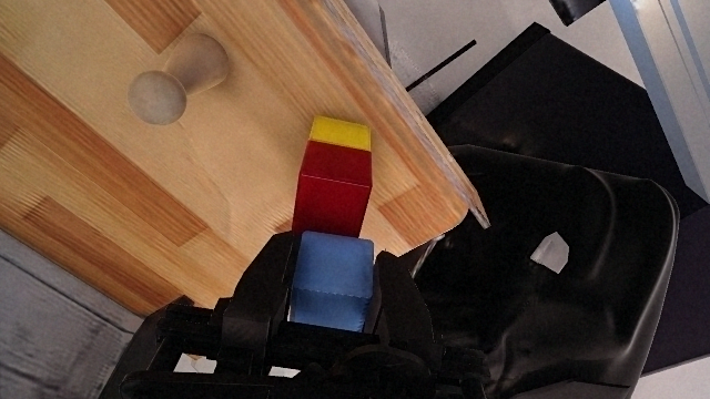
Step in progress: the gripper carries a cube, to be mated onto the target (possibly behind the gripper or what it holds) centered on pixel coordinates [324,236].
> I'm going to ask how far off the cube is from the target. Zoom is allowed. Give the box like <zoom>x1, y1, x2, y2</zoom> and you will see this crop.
<zoom>220, 90, 500, 370</zoom>
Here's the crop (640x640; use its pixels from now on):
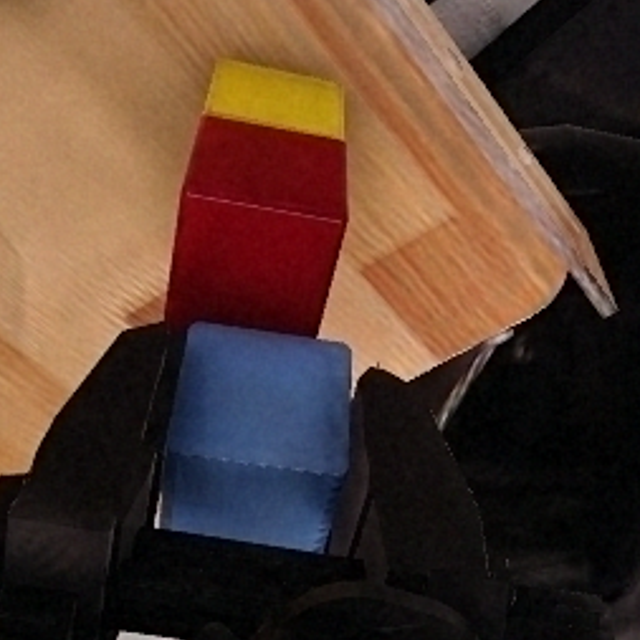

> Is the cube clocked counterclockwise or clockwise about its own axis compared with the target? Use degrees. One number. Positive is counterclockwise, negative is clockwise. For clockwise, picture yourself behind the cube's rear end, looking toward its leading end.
2

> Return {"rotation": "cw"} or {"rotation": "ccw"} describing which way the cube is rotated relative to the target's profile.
{"rotation": "ccw"}
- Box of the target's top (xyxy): [146, 187, 350, 455]
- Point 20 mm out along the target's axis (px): [229, 409]

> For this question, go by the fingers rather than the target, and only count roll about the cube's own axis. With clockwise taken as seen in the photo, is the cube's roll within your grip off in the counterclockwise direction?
Yes

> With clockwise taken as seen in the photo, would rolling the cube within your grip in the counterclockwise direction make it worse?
Yes

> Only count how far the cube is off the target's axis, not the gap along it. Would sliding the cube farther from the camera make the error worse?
Yes
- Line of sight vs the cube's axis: 50°

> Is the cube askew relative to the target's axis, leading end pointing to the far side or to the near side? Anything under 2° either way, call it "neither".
Near side

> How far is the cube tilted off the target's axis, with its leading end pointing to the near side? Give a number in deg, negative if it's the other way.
8
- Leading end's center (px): [262, 381]
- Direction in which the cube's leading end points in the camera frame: [0.05, -0.67, 0.74]
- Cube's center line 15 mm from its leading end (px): [254, 445]
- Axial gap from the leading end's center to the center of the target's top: 4 mm
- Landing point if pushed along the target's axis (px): [263, 368]
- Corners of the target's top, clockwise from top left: [180, 187], [350, 217], [287, 455], [146, 434]
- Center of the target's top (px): [239, 335]
